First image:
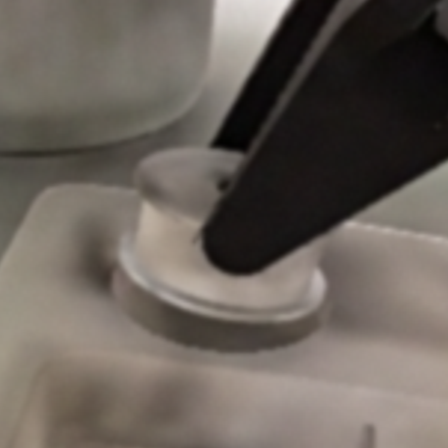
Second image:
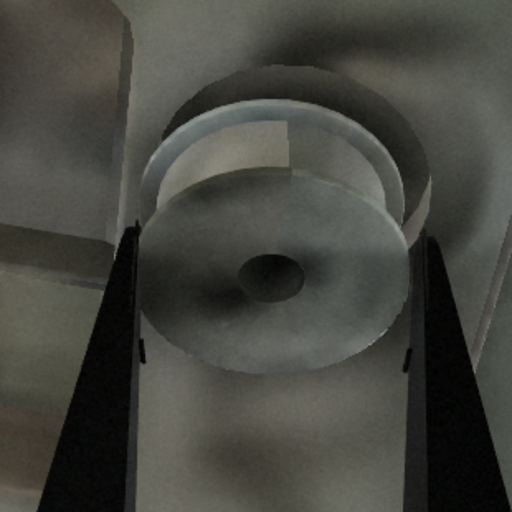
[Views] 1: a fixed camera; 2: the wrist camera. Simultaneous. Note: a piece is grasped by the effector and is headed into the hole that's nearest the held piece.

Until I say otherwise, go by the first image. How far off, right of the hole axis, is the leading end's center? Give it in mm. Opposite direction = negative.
-0.3
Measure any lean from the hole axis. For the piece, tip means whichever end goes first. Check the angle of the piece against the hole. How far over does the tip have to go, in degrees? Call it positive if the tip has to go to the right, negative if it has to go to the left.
+6°
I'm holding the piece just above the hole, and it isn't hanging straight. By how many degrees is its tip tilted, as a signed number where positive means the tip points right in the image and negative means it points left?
-6°
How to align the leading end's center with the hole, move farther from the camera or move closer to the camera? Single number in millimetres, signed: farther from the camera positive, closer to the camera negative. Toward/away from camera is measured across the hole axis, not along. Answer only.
1.6
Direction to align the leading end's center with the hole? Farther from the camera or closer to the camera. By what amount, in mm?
1.6 mm farther
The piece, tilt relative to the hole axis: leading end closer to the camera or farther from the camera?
Closer
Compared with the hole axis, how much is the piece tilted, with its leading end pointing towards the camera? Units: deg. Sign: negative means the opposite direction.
6
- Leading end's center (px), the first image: (221, 269)
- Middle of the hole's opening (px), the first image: (222, 288)
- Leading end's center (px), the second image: (271, 204)
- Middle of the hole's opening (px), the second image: (290, 188)
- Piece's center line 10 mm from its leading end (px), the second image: (271, 275)
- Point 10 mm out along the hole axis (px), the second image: (281, 247)
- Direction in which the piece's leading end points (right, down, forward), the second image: [0.02, -0.69, 0.72]
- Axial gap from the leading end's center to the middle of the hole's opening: 3.6 mm
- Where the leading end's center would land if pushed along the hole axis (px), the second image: (274, 183)
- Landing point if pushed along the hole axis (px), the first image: (218, 294)
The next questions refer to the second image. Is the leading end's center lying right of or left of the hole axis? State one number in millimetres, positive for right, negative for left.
-1.6
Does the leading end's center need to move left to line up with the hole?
No
